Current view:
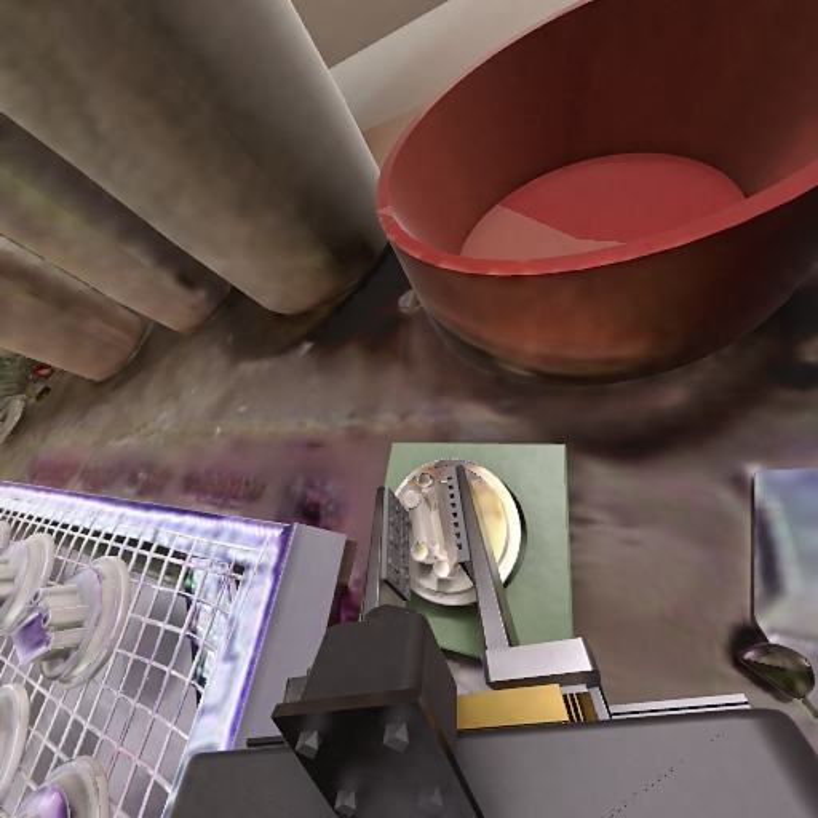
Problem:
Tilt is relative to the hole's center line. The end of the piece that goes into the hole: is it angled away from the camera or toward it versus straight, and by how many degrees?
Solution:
Away from the camera, 4°
